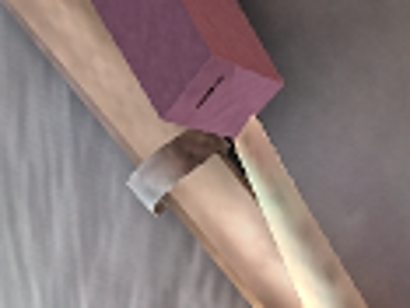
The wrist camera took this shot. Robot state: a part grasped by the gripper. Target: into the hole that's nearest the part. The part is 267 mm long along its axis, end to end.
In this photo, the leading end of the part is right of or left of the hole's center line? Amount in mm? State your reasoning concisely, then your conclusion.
Leading end at [243, 128], hole at [209, 92]
Gap along the axis ≈ 14.4 mm
Pushed straight in, it lands at [221, 91]
Its miss has a component of 11.1 px right
Scale that way ≈ 2.97 px/mm
Offset = 11.1 / 2.97 = 3.7 mm
Answer: 3.7 mm right

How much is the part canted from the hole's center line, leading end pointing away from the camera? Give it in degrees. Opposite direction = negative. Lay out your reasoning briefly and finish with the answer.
If it were straight, the part would be seen about 63° from end-on
It's seen about 33° from end-on
Its tail end leans 63 - 33 = 30° toward the camera, so its leading end points away from the camera
Answer: 30

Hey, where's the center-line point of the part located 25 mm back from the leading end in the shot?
[265, 171]

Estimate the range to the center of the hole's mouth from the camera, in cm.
27.1 cm

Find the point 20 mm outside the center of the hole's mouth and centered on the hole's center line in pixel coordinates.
[240, 144]
